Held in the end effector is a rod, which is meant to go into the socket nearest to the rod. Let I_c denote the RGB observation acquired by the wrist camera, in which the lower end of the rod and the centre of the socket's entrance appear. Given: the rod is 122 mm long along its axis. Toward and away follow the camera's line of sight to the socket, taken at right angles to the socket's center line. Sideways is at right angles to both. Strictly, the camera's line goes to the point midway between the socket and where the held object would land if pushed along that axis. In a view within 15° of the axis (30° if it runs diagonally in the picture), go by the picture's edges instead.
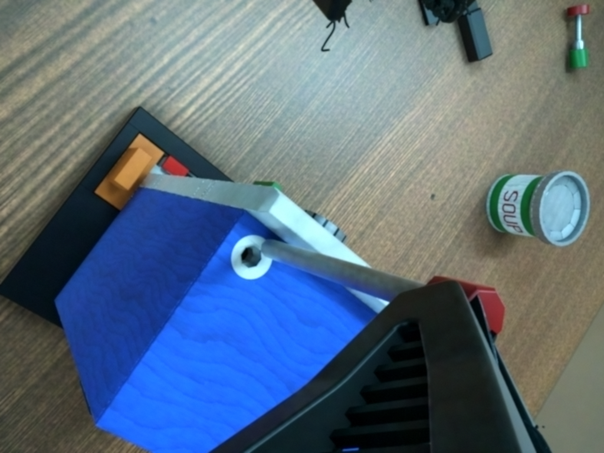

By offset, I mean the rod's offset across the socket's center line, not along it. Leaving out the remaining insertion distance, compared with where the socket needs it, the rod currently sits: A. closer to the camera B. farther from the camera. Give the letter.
B
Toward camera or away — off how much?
3 mm away from the camera.
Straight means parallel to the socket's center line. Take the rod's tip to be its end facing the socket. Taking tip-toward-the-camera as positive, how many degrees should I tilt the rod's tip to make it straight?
2.2 degrees
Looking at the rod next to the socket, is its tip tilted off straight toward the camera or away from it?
Its tip is tilted off away from the camera.
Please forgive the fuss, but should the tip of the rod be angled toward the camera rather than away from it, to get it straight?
Yes
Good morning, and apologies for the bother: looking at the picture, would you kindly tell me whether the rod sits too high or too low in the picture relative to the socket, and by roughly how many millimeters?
Too high, by 6 mm
